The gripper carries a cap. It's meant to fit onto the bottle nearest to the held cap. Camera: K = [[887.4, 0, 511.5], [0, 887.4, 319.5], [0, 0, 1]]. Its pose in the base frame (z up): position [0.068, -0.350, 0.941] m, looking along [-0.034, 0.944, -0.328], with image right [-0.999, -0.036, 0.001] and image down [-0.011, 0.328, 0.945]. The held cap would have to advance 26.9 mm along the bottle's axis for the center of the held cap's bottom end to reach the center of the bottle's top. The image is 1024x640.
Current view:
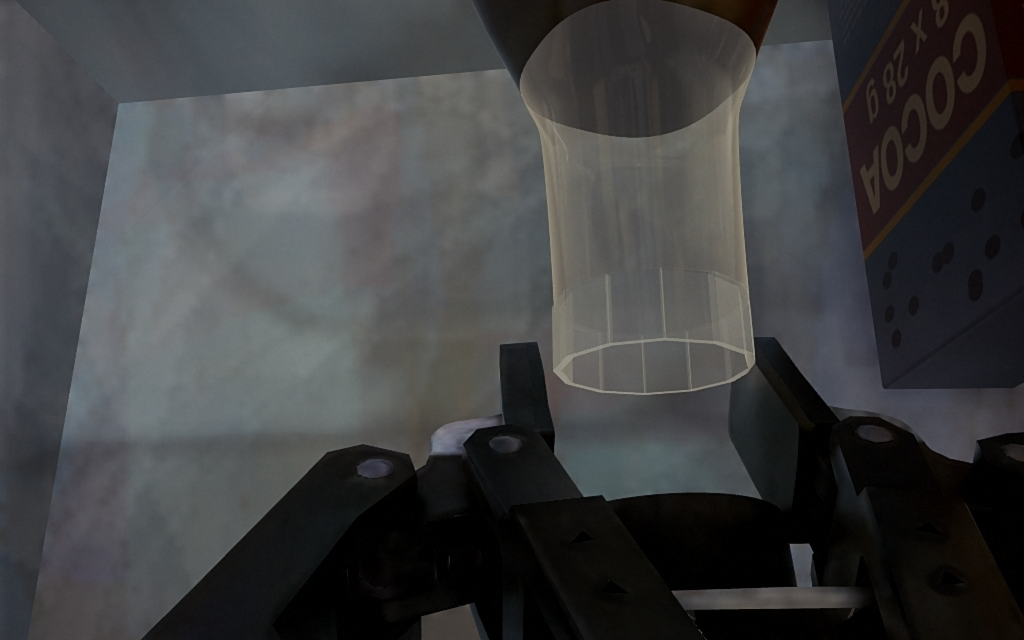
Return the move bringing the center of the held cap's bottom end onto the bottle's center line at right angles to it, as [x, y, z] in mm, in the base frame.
[0.0, -2.3, 0.0]

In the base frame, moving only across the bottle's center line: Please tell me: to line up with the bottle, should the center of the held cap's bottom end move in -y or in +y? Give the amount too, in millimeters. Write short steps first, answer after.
Move right ≈ 0.5 mm, along [-0.98, -0.20, 0.00]
Move away from the camera ≈ -2.3 mm, along [-0.20, 0.98, 0.00]
y: 0.5 × -0.2 + -2.3 × 0.98 = -2.4 mm
So: -y, 2.4 mm

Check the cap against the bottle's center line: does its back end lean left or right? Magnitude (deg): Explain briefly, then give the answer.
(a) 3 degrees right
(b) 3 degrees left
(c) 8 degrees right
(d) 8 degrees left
Leading end at (659, 527)
10 mm back along its center line: (666, 587)
If it were straight, that would be at (662, 588)
The difference has a component of 3.5 px right
At about 6.16 px/mm, that's 3.5 / 6.16 = 0.6 mm
Its back end leans asin(0.6 / 10) = 3° that way, so its leading end points left
So: a

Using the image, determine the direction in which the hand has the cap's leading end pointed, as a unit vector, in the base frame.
[0.03, 0.14, -0.99]

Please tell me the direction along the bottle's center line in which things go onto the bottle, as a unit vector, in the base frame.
[0.00, 0.00, -1.00]

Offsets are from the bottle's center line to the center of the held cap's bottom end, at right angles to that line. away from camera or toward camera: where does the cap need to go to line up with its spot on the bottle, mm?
toward camera, 2.3 mm

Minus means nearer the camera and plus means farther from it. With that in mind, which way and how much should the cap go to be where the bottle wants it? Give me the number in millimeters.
-2.3 mm

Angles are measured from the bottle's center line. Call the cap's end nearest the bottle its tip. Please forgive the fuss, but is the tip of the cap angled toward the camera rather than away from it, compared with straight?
No

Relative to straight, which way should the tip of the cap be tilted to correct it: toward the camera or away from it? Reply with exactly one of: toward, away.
toward

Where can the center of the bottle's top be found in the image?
(653, 369)

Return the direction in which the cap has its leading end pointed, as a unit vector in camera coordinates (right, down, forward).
[-0.04, -0.89, 0.46]

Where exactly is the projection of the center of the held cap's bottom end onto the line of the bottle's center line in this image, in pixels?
(662, 525)

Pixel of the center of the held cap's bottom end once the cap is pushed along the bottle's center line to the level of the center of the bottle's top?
(651, 373)

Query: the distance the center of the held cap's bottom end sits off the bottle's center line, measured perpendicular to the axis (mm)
2.3 mm

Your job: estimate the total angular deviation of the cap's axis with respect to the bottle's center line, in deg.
8 degrees
